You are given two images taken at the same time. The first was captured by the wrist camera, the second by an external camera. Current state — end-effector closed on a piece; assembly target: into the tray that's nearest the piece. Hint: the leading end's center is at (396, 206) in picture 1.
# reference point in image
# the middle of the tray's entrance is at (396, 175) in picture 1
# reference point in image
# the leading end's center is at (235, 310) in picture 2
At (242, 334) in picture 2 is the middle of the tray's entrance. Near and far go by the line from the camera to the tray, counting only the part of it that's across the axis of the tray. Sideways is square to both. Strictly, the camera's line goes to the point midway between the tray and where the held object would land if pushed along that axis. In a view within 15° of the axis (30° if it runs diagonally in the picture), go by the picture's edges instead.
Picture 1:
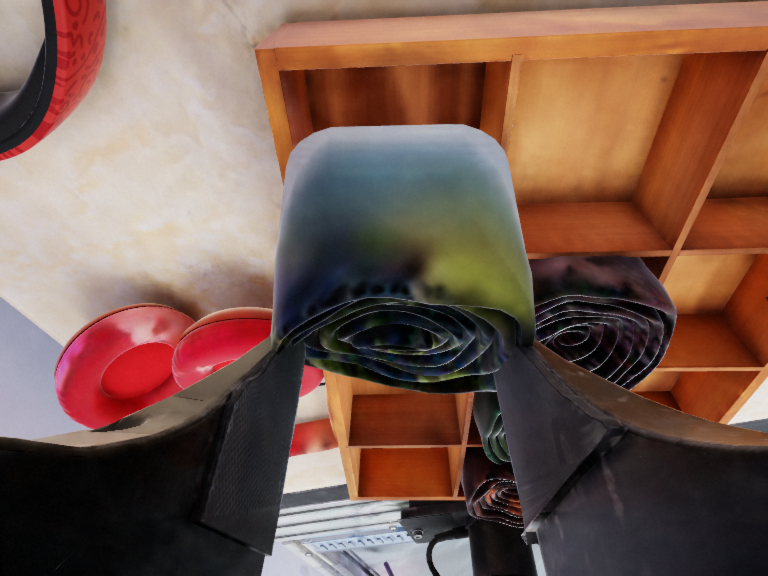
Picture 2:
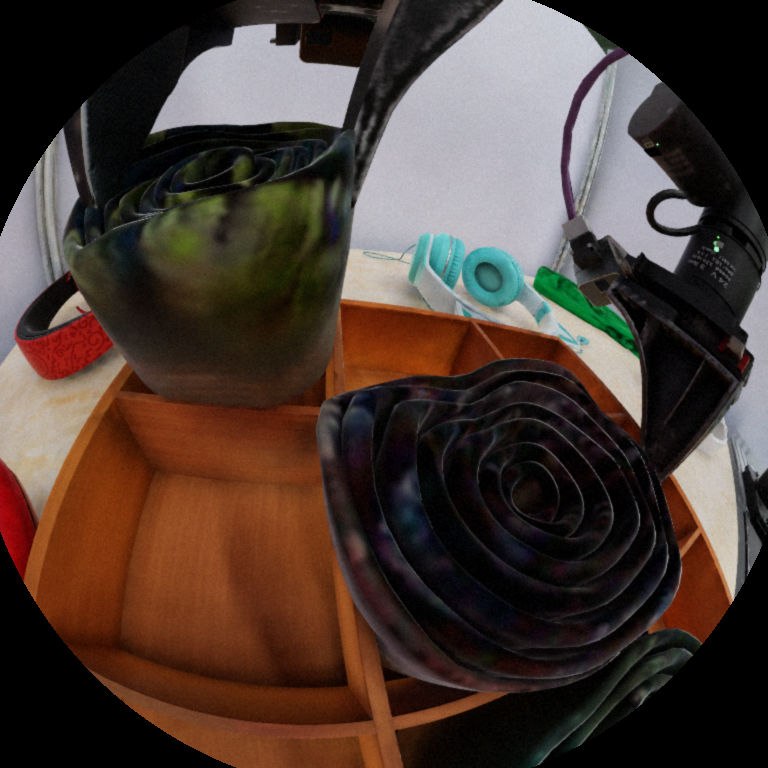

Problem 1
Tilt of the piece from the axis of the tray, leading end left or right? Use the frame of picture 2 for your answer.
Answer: Right
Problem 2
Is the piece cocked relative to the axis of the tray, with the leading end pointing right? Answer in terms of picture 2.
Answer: Yes
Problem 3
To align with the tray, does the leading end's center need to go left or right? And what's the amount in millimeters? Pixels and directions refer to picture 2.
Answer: 2.2 mm right
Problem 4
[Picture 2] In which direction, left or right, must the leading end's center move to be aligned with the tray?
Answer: Right
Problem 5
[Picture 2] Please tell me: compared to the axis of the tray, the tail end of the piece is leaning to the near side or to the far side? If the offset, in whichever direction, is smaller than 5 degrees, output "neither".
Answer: Near side
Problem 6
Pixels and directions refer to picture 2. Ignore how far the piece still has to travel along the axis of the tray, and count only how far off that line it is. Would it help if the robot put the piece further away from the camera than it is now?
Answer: Yes
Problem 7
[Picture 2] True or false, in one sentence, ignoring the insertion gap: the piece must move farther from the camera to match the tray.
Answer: True, it must move farther from the camera.
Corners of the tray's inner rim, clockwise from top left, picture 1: (277, 70), (512, 59), (486, 254), (313, 258)
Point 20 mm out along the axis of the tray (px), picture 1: (397, 199)
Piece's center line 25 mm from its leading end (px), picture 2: (224, 258)
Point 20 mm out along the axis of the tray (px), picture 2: (239, 290)
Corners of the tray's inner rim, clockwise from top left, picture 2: (196, 295), (334, 302), (336, 408), (118, 391)
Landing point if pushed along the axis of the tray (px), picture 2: (237, 341)
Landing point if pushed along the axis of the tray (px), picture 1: (396, 188)
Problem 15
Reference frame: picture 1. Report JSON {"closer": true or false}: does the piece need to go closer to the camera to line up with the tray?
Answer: {"closer": true}
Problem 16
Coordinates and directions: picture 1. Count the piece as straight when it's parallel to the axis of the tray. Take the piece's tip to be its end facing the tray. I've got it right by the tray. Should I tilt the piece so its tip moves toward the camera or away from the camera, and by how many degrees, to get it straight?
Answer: Tip away from the camera, 21°
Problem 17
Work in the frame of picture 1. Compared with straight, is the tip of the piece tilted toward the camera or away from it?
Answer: The tip is tilted 21° toward the camera.
